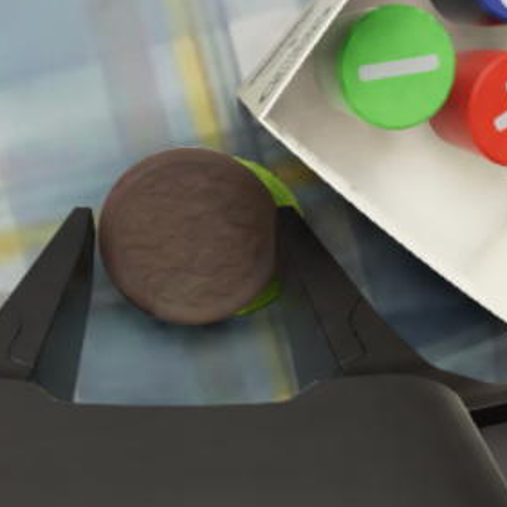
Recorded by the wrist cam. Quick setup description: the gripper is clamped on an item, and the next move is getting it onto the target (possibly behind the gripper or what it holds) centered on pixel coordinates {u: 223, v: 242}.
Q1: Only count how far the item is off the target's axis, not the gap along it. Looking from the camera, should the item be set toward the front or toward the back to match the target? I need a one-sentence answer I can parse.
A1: It should be set toward the back.
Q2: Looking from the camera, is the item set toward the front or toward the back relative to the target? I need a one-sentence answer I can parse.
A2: It is set toward the front.
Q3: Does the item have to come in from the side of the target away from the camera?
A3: No
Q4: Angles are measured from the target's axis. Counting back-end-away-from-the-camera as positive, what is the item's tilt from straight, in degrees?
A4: -8 degrees
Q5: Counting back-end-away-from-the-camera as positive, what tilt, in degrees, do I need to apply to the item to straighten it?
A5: 8 degrees
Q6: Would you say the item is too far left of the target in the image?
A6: Yes
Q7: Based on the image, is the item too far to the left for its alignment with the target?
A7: Yes
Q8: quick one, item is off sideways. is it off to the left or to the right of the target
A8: to the left
